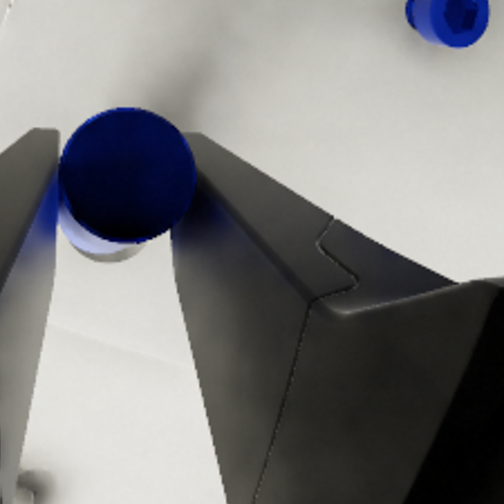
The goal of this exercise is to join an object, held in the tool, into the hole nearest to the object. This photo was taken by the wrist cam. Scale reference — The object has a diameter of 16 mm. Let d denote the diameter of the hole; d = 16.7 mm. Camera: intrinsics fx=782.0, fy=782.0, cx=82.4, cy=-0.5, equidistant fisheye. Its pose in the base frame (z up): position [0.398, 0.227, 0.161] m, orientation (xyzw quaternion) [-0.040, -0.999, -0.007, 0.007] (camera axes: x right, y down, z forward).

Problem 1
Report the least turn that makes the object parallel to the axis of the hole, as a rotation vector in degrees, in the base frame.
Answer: [-21, 3, 0]
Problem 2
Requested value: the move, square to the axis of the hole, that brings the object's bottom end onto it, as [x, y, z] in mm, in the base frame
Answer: [-1.5, 4.5, 0.0]
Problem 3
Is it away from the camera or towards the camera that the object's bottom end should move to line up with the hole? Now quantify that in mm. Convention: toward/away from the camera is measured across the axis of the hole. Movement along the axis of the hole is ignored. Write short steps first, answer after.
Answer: Leading end at [101, 208], hole at [110, 220]
Gap along the axis ≈ 6.9 mm
Pushed straight in, it lands at [100, 198]
Its miss has a component of 23.5 px towards the camera
Scale that way ≈ 5.12 px/mm
Offset = 23.5 / 5.12 = 4.6 mm
=> away, 4.6 mm
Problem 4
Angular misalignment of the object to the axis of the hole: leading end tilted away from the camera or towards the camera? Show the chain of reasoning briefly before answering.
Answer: Leading end at [101, 208]
30 mm back along its center line: [115, 191]
If it were straight, that would be at [109, 267]
The difference has a component of 70.2 px towards the camera
At about 6.78 px/mm, that's 70.2 / 6.78 = 10.4 mm
Its rear end leans asin(10.4 / 30) = 20° that way, so its leading end points away from the camera
=> away
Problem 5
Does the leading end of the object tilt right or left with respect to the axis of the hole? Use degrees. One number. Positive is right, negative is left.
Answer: -4
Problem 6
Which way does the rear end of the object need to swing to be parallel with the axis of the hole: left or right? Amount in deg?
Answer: left, 4°
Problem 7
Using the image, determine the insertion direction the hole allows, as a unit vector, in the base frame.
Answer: [0.00, 0.00, -1.00]
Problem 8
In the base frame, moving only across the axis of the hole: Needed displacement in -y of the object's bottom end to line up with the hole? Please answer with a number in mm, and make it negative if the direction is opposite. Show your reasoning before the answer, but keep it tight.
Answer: Move right ≈ 1.2 mm, along [-1.00, -0.07, 0.00]
Move away from the camera ≈ 4.6 mm, along [-0.07, 1.00, 0.00]
y: 1.2 × -0.07 + 4.6 × 1.0 = 4.5 mm
=> -4.5
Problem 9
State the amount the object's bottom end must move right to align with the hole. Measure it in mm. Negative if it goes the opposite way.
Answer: 1.2
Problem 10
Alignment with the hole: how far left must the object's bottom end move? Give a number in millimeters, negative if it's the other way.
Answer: -1.2
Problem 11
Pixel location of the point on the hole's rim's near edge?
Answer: [103, 177]
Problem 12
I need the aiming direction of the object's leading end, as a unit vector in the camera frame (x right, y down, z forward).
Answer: [-0.04, 0.34, 0.94]
